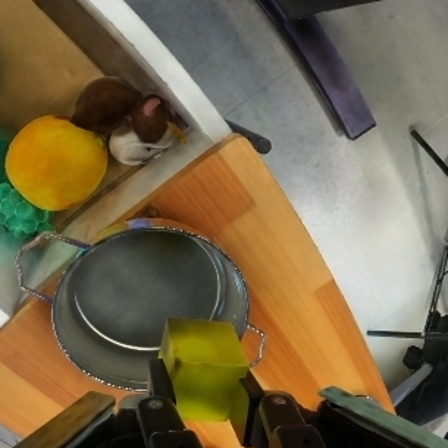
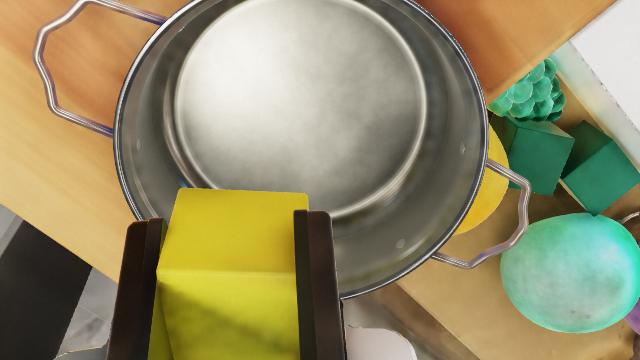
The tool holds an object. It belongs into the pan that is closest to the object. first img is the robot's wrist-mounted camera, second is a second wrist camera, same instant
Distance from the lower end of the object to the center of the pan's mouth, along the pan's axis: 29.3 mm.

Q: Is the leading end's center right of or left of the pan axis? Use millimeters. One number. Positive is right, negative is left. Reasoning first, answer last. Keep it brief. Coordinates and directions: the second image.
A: Leading end at [242, 245], pan at [303, 160]
Gap along the axis ≈ 29.3 mm
Pushed straight in, it lands at [248, 182]
Its miss has a component of 54.1 px left
Scale that way ≈ 3.74 px/mm
Offset = 54.1 / 3.74 = 14.5 mm
Answer: -14.5
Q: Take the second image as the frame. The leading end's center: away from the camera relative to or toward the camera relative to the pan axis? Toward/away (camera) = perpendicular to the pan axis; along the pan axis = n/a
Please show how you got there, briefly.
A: The second image: leading end at [242, 245], pan at [303, 160]
The first image: leading end at [192, 348], pan at [152, 321]
Let g be the gap along the axis, d the offset away from the second image's camera, and s the offset to the right in the second image
s ≈ -14.5 mm
In the second image it looks 18.8 mm out along the axis: 0.47 g + 0.88 d + 0.08 s = 18.8
In the first image it looks 13.9 mm out along the axis: 0.57 g - 0.8 d - 0.19 s = 13.9
Solving: g = 29.4 mm, d = 7.0 mm
Answer: away
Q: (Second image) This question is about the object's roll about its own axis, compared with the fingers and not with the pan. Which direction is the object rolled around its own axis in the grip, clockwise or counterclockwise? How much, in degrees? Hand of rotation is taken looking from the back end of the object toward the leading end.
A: clockwise, 7°
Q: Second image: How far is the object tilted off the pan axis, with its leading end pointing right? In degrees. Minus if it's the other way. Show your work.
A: Leading end at [242, 245]
20 mm back along its center line: [236, 303]
If it were straight, that would be at [237, 302]
The difference has a component of 0.5 px left
At about 4.93 px/mm, that's 0.5 / 4.93 = 0.1 mm
Its back end leans asin(0.1 / 20) = 0° that way
Answer: 0
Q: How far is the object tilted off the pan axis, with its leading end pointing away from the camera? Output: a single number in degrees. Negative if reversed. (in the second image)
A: -1
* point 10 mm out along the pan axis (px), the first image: [153, 333]
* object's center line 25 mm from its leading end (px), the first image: [202, 387]
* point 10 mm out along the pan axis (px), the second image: [304, 179]
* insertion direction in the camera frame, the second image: [-0.05, -0.49, 0.87]
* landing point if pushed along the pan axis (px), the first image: [183, 311]
